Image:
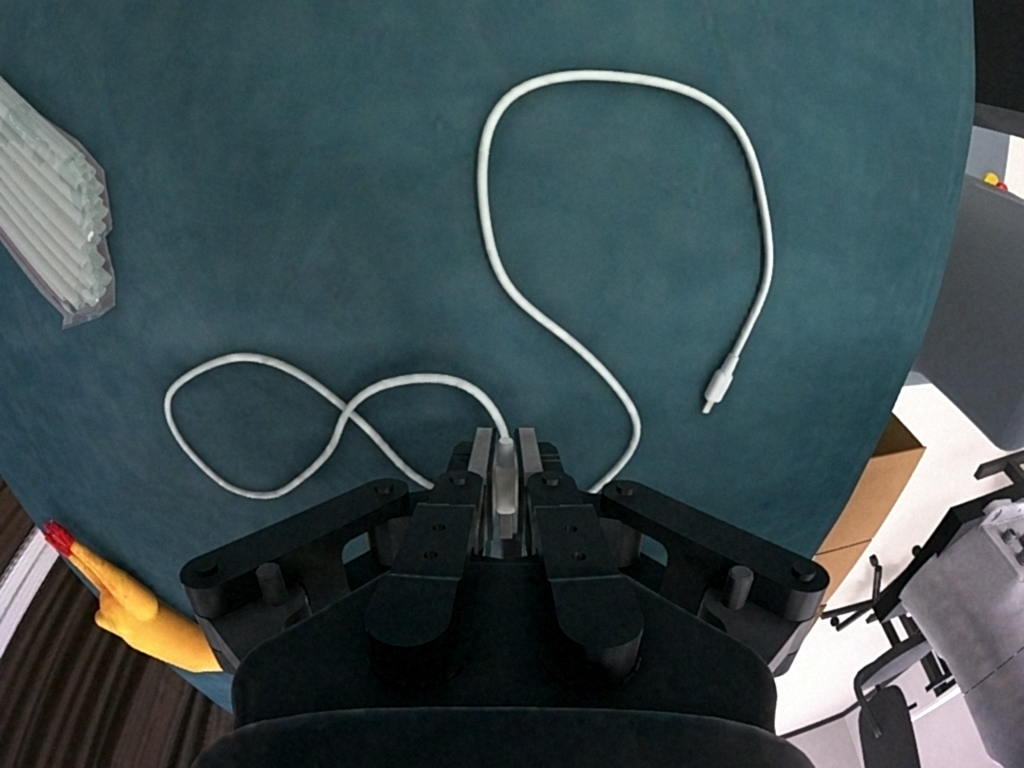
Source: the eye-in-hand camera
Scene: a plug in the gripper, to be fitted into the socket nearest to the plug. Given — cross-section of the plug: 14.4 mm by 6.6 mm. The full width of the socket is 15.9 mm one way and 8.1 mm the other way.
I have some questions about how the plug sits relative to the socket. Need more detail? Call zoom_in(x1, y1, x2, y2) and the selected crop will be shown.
zoom_in(400, 420, 590, 610)
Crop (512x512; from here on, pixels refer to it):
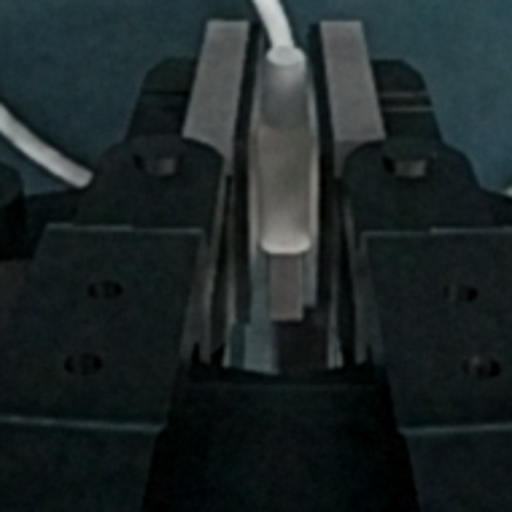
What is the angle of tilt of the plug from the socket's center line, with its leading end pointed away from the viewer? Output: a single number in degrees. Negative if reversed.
-5.5
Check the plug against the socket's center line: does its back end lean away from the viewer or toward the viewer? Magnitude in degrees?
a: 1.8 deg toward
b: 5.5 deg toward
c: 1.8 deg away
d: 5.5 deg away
d
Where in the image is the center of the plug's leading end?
(284, 286)
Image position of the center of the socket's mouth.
(303, 352)
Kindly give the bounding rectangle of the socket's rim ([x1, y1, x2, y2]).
[273, 307, 334, 398]
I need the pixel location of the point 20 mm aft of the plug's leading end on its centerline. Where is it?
(284, 169)
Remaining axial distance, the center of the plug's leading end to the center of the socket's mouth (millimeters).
14.3 mm
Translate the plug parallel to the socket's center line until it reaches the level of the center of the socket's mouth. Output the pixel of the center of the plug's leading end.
(285, 351)
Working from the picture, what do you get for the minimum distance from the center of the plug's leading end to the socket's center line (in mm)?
2.5
